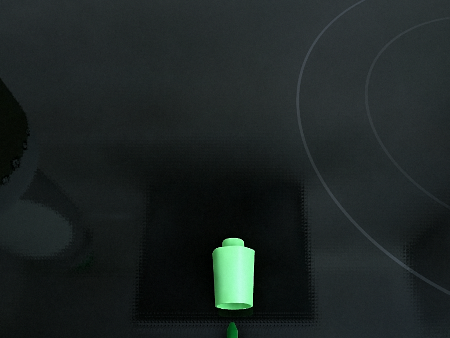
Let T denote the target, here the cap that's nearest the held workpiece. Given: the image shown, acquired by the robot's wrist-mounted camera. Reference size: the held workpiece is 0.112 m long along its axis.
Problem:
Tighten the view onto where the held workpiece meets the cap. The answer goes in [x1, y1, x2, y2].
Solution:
[180, 238, 280, 338]
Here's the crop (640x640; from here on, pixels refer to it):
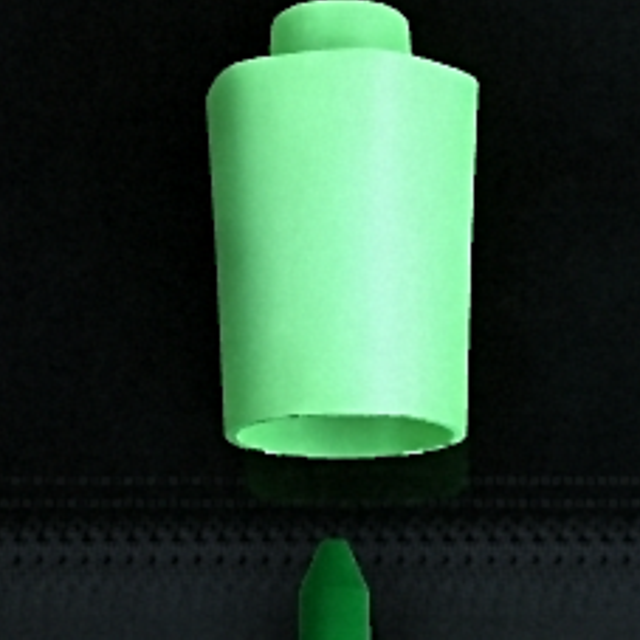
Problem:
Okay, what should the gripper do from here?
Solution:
It's lined up and straight, so slide it straight in.
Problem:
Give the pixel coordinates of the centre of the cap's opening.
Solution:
(345, 436)
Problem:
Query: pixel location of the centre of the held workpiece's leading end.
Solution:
(333, 540)
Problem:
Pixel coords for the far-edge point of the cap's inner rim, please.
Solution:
(345, 456)
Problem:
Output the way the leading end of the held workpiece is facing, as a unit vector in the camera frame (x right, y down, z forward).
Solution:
[0.00, -0.86, 0.51]
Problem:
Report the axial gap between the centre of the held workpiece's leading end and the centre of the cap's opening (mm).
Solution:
7
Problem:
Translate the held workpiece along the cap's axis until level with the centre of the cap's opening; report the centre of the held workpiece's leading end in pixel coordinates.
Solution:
(332, 431)
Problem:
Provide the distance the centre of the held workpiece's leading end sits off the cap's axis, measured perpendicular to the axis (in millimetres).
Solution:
2
